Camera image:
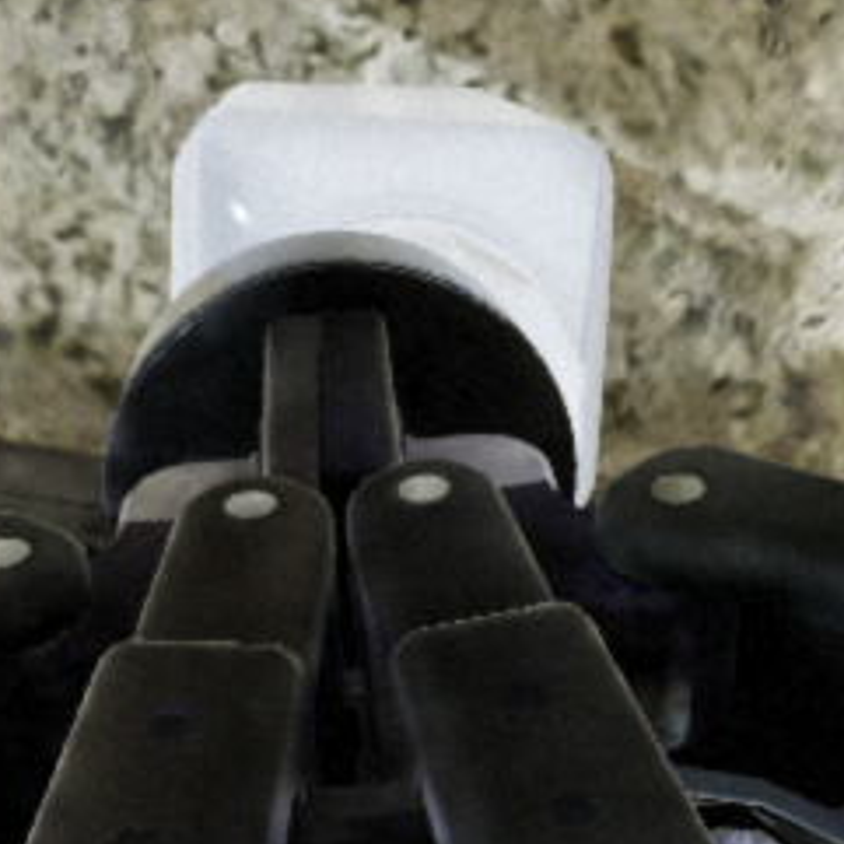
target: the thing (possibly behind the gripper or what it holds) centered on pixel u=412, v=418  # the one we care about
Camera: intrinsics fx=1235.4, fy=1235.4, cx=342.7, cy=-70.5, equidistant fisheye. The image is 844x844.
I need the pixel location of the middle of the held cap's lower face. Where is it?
(334, 434)
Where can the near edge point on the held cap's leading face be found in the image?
(294, 232)
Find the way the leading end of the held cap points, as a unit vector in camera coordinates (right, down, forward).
[-0.06, 0.06, 1.00]
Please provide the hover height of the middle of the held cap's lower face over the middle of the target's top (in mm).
10 mm
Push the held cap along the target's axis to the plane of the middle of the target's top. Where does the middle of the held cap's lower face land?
(331, 409)
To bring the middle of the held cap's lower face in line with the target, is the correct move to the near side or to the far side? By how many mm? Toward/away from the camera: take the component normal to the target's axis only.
Far side, 3 mm
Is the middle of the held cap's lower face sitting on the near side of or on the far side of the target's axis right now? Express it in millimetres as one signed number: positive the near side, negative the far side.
3
